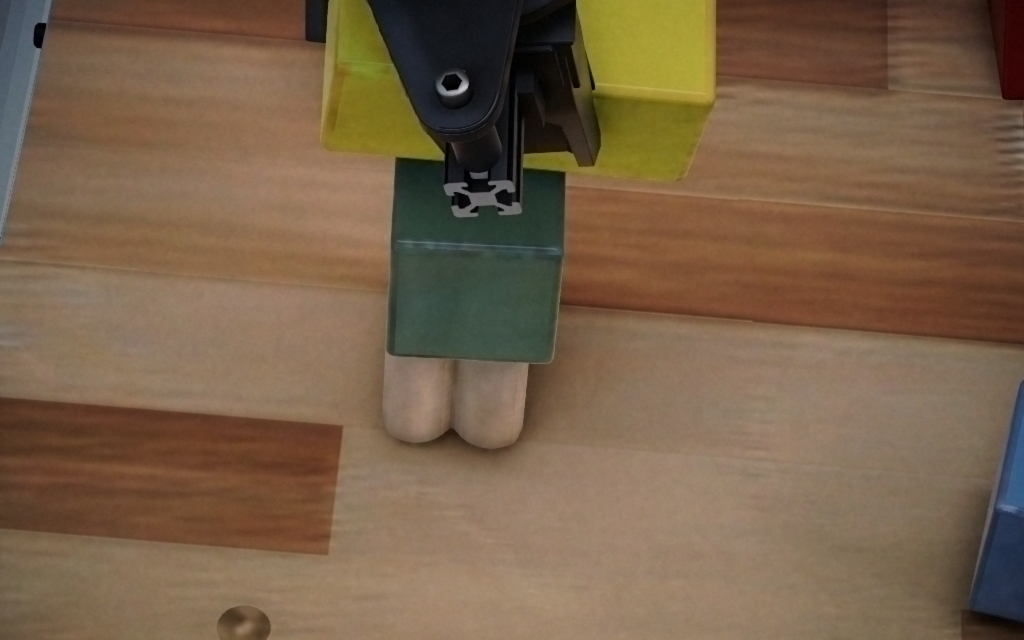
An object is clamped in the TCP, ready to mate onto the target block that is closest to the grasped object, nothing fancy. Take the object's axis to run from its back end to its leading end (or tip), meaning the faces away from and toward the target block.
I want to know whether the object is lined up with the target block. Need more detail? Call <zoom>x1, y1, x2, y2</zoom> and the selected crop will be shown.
<zoom>120, 0, 740, 620</zoom>
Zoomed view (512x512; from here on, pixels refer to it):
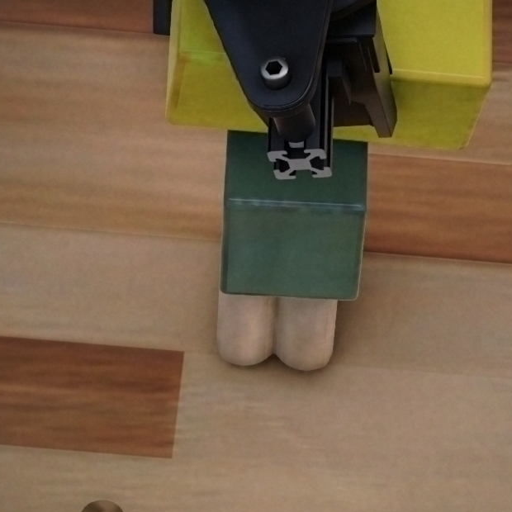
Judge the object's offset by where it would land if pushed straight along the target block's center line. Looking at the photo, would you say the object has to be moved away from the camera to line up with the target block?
No
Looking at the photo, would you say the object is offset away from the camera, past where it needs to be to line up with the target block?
Yes
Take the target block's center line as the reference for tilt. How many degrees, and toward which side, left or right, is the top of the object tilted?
5 degrees, right
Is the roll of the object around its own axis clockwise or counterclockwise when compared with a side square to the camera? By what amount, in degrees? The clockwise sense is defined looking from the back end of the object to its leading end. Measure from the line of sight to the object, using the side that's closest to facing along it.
counterclockwise, 12°
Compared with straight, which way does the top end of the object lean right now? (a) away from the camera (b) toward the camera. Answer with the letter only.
b
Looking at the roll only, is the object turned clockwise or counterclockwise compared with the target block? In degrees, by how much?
counterclockwise, 1°
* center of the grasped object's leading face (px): [318, 77]
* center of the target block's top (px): [297, 151]
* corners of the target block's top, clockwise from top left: [229, 93], [370, 102], [367, 211], [221, 202]
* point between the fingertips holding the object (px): [348, 42]
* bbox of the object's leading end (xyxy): [164, 0, 467, 153]
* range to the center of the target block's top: 57.9 cm
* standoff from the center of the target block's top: 0.0068 m
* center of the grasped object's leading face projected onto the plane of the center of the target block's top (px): [316, 100]
